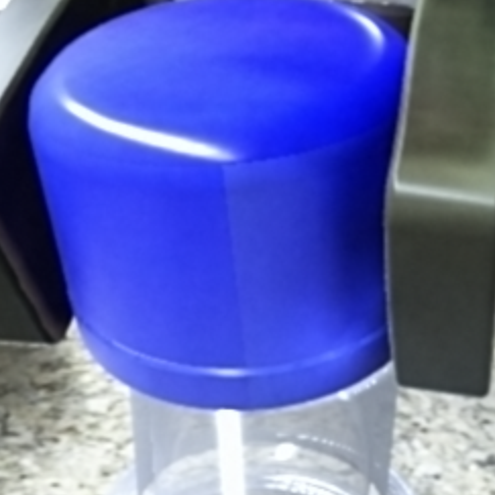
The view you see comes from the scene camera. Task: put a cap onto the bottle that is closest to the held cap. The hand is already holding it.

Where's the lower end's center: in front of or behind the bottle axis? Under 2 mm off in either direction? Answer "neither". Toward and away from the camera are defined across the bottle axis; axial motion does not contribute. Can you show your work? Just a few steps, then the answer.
Lower end at x=250, y=291, bottle at x=263, y=344
Gap along the axis ≈ 6.0 mm
Pushed straight on, it lands at x=250, y=351
Its miss has a component of 7.0 px toward the viewer
Scale that way ≈ 4.78 px/mm
Offset = 7.0 / 4.78 = 1.5 mm
So: neither
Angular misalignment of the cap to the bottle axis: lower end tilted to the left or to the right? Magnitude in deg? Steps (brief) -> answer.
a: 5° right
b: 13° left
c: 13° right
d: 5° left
Lower end at x=250, y=291
20 mm back along its center line: x=226, y=88
If it were straight, that would be at x=247, y=67
The difference has a component of 20.2 px to the left
At about 12.99 px/mm, that's 20.2 / 12.99 = 1.6 mm
Its rear end leans asin(1.6 / 20) = 5° that way, so its lower end points to the right
So: a
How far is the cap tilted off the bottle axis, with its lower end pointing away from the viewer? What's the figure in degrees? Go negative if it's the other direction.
15
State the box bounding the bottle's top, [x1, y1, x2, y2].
[126, 292, 401, 412]
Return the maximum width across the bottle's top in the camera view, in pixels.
275 px
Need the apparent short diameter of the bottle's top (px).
120 px
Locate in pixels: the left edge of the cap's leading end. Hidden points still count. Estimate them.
x=78, y=303
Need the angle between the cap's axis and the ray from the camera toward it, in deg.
52°
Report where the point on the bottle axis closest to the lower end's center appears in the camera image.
x=263, y=284
